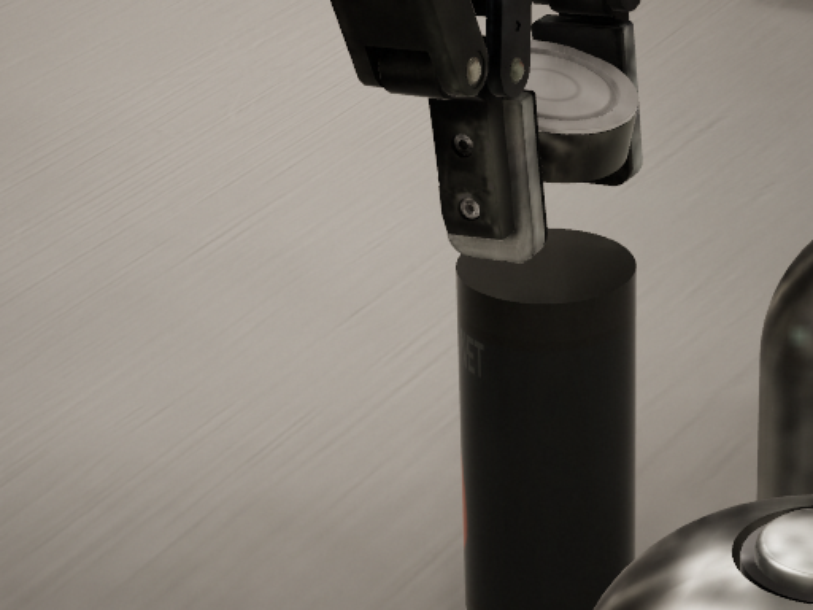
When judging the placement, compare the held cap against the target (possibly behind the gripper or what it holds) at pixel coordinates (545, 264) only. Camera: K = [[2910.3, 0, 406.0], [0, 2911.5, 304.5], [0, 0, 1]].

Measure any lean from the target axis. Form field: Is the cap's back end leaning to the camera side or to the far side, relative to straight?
The back end leans 6° to the camera side.
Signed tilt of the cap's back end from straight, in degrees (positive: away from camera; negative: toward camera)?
-6°
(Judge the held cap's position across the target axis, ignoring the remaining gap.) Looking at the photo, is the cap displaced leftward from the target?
Yes
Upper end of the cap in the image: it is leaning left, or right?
right
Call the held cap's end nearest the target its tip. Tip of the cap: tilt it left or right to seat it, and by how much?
Right by 11°
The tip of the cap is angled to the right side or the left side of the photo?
It is angled to the left side.
